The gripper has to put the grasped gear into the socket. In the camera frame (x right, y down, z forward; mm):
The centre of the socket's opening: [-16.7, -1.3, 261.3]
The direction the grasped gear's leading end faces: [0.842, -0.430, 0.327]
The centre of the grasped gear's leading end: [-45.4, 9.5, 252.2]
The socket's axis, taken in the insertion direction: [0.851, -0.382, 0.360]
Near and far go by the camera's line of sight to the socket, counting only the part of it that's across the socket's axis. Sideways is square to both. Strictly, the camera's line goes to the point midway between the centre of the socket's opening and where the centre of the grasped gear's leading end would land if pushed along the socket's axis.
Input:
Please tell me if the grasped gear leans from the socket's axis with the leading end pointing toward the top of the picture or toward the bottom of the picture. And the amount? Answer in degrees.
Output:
3 degrees up

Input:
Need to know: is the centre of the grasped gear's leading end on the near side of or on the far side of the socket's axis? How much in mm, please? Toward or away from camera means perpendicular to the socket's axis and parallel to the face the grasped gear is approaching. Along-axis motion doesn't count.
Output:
3 mm to the far side

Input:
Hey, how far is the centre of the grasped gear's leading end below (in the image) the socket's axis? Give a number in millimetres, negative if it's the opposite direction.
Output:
-2

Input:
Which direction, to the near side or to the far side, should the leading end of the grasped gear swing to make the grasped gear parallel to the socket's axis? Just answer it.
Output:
far side
